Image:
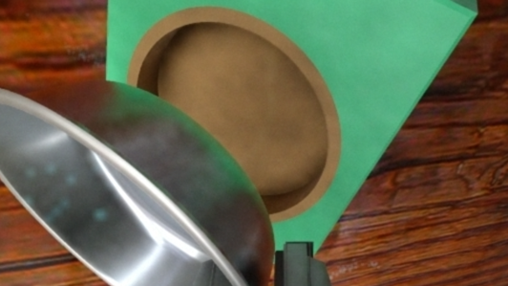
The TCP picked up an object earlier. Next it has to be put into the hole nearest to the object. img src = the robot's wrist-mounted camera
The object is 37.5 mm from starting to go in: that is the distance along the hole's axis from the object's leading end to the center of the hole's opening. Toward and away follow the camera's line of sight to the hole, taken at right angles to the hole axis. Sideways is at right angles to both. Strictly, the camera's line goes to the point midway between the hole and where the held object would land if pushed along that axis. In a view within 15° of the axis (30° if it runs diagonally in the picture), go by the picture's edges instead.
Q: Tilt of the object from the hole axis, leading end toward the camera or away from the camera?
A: toward
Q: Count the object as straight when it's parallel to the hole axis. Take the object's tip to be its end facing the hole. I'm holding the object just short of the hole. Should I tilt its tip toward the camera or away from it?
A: Away from the camera.
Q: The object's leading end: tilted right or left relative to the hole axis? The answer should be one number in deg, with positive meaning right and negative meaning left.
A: 1
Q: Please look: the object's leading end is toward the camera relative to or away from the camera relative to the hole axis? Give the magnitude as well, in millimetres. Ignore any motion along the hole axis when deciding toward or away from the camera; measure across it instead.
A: toward, 9.0 mm
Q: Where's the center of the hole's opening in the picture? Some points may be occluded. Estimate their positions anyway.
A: [225, 133]
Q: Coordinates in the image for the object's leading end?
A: [177, 182]
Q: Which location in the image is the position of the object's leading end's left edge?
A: [88, 100]
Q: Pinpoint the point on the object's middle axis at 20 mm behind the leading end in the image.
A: [119, 243]
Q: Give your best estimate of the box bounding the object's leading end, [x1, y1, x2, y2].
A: [88, 79, 275, 259]
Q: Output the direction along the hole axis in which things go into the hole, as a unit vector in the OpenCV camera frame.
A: [0.37, -0.59, 0.71]
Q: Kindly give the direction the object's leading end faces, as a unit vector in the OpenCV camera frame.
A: [0.52, -0.68, 0.51]
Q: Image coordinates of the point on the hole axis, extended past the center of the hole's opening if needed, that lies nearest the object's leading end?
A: [163, 200]
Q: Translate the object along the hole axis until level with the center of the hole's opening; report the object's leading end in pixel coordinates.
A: [240, 115]
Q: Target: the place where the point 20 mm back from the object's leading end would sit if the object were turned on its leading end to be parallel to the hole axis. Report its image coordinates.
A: [127, 236]
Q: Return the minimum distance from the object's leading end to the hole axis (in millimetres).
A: 9.0 mm
